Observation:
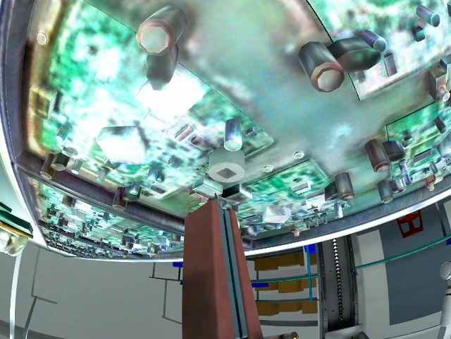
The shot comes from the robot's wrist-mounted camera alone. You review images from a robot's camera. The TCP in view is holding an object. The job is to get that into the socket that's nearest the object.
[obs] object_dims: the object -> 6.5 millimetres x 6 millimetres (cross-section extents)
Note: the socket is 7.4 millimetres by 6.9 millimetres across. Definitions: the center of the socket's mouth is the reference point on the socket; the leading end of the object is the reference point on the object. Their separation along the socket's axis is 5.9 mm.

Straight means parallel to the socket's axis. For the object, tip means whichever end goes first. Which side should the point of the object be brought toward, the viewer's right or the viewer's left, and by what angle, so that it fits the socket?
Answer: The viewer's right, 12°
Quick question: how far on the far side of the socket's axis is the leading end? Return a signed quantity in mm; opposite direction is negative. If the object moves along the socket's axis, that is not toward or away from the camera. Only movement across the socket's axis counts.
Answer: 14
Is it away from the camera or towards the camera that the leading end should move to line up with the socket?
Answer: towards
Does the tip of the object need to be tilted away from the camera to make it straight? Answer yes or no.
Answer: no
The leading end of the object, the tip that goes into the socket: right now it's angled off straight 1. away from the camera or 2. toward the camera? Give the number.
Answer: 1
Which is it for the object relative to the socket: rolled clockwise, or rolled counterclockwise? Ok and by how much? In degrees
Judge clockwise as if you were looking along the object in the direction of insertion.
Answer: Unclear from this view: probably between 19° clockwise and 13° counterclockwise. A closer look or another angle would help.
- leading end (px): (216, 197)
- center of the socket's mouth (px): (226, 173)
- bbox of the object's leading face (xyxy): [208, 192, 224, 202]
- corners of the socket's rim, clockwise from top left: (215, 173), (226, 167), (237, 174), (226, 179)
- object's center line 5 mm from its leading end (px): (218, 205)
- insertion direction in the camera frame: [0.02, -0.84, 0.54]
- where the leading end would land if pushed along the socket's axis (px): (217, 187)
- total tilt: 20°
